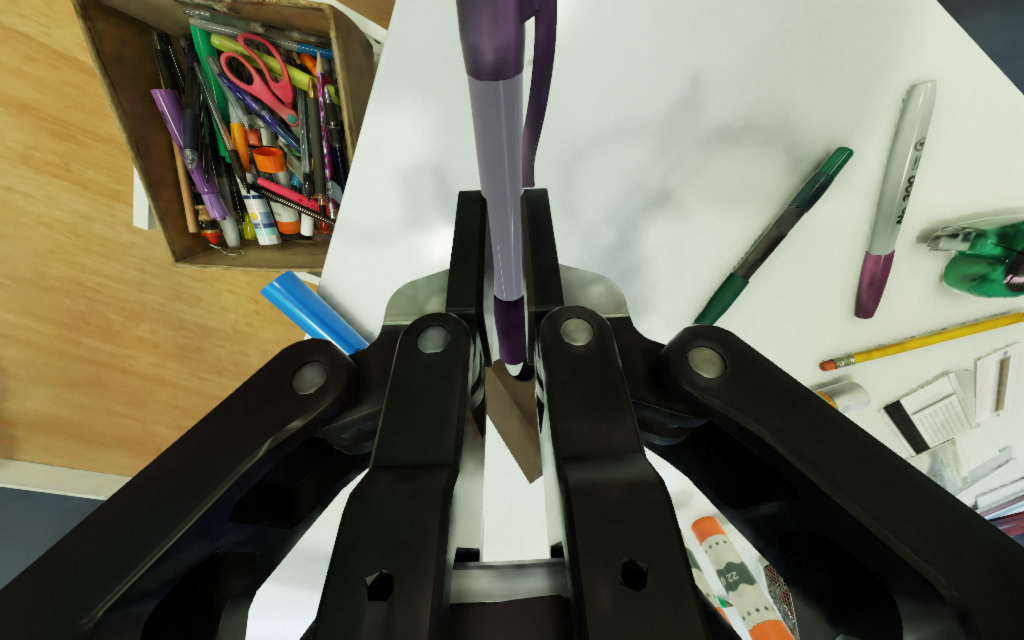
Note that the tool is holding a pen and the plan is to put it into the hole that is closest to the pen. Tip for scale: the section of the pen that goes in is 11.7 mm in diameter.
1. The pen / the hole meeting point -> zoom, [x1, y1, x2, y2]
[450, 320, 550, 420]
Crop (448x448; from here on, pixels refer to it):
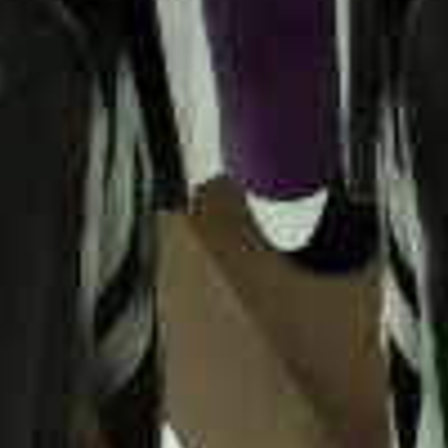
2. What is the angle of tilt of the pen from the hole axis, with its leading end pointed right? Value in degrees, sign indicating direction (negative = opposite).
9
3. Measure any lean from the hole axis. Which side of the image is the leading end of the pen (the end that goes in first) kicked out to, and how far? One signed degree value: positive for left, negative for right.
-9°
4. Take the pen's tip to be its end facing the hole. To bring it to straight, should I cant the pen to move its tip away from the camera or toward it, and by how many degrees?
Tip toward the camera, 3°
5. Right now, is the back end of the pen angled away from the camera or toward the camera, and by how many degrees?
Toward the camera, 3 degrees
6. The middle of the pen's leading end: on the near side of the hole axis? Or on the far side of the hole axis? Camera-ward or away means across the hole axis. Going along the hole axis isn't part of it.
near side
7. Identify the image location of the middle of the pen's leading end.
[289, 232]
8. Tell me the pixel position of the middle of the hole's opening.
[327, 219]
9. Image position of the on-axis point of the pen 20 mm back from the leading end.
[282, 120]
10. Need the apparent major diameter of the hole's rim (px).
121
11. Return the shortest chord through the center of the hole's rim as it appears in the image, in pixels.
102
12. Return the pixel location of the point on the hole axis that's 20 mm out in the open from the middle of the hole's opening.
[359, 107]
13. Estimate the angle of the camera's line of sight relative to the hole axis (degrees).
32
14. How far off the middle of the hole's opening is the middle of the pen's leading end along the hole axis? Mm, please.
2.8 mm
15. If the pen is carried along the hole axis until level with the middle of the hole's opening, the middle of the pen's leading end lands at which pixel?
[285, 246]
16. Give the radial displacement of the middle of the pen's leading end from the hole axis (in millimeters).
5.5
